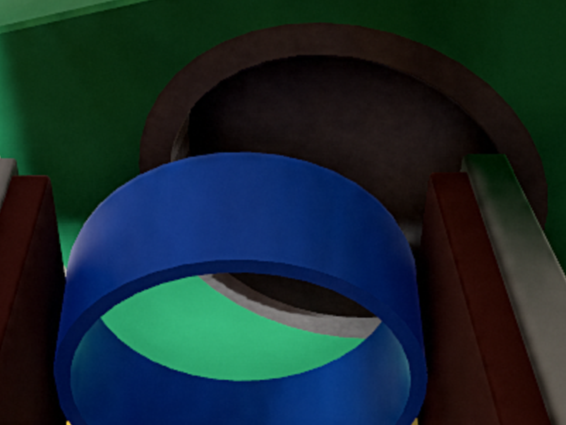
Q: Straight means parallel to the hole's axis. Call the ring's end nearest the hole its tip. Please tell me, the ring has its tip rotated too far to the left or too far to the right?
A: Too far to the left.
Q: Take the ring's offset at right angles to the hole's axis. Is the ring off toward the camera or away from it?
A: away
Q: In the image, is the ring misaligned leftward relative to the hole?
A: Yes
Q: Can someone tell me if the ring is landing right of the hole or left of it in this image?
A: It's landing left of it.
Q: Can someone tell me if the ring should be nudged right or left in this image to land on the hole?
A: It should be nudged right.
